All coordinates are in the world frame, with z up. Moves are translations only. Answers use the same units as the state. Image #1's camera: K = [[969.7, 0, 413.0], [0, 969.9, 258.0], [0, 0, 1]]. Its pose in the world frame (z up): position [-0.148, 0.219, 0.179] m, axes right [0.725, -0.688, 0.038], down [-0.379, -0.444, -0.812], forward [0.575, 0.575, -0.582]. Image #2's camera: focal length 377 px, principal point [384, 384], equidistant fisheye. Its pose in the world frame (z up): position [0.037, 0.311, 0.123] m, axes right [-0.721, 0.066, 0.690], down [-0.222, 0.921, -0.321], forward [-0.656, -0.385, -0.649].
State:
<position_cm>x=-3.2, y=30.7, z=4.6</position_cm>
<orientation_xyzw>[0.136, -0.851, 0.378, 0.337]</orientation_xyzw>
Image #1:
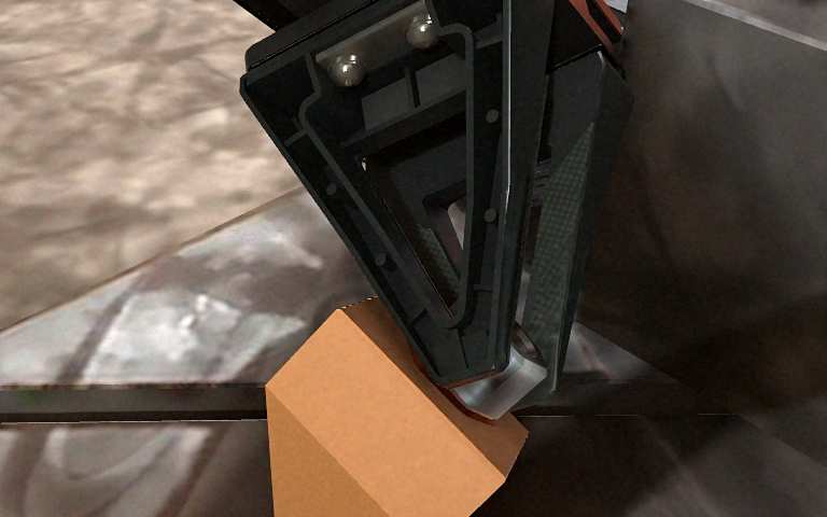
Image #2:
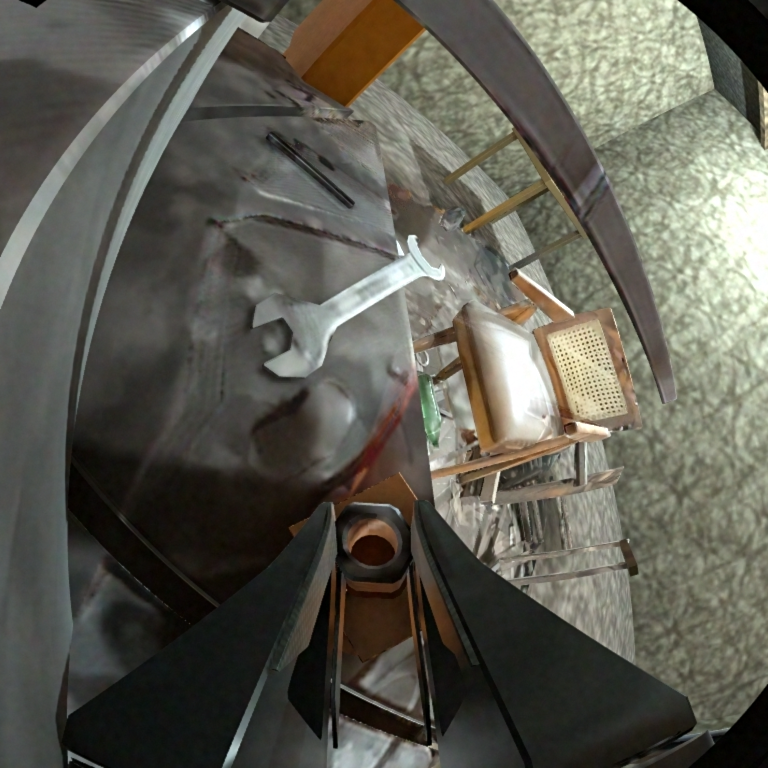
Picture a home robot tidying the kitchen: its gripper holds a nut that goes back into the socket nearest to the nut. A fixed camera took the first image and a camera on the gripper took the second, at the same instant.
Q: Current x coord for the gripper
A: -3.2

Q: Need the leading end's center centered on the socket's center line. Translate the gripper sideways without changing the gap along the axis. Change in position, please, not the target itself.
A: x=0.0, y=0.0, z=0.0
